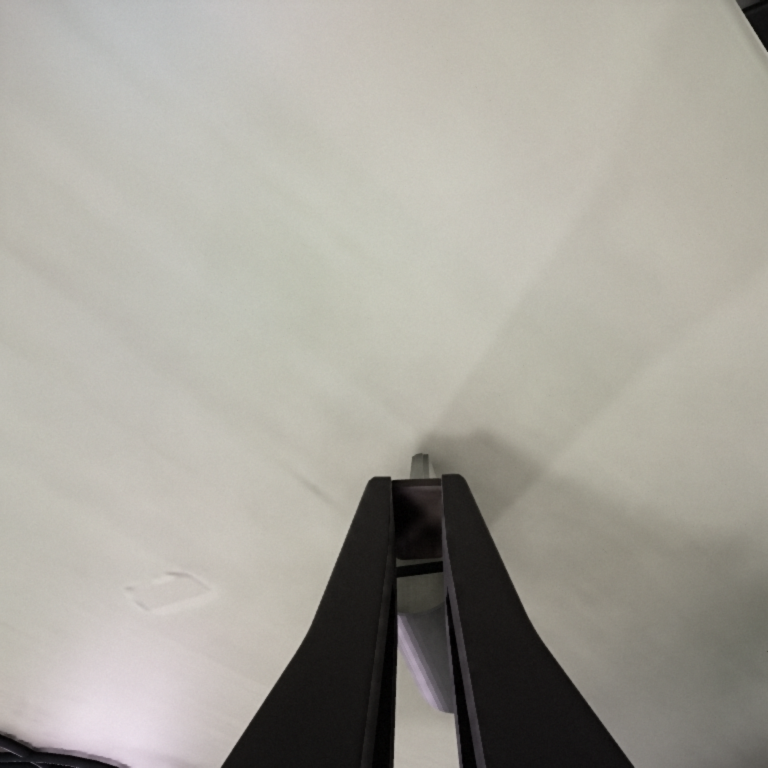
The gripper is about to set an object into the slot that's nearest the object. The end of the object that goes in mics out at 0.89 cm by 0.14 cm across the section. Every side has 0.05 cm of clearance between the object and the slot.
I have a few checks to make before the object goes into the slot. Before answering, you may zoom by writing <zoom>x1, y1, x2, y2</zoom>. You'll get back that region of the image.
<zoom>310, 410, 490, 590</zoom>
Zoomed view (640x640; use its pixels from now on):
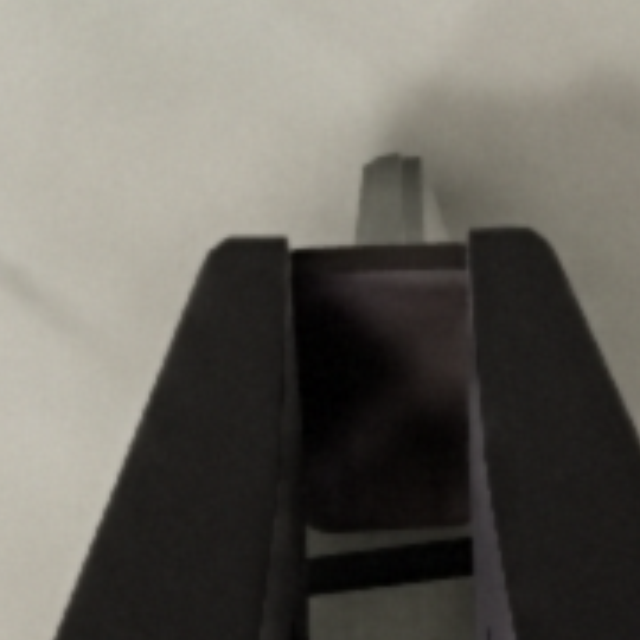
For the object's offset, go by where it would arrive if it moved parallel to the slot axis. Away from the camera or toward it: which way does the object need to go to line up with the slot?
away
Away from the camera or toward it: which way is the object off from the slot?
toward
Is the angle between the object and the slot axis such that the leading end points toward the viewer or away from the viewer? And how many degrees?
9° away
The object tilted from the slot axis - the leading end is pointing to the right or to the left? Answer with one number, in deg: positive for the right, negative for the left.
-9
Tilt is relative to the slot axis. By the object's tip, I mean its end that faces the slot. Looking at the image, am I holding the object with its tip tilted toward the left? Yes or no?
Yes
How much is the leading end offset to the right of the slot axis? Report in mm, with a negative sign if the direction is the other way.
1.6
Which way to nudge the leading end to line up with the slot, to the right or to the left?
left
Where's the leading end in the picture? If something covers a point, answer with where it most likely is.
[392, 519]
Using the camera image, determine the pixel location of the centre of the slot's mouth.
[376, 568]
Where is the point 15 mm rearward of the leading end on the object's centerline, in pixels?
[377, 331]
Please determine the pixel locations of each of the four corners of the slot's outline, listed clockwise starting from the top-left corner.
[280, 561], [475, 535], [475, 575], [278, 600]
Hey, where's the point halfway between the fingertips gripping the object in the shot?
[380, 309]
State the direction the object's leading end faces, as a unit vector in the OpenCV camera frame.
[0.08, 0.71, 0.70]
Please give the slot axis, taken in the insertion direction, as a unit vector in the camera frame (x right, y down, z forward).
[0.28, 0.75, 0.60]
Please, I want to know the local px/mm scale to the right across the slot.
20.6
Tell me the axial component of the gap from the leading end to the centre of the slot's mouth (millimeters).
3.7
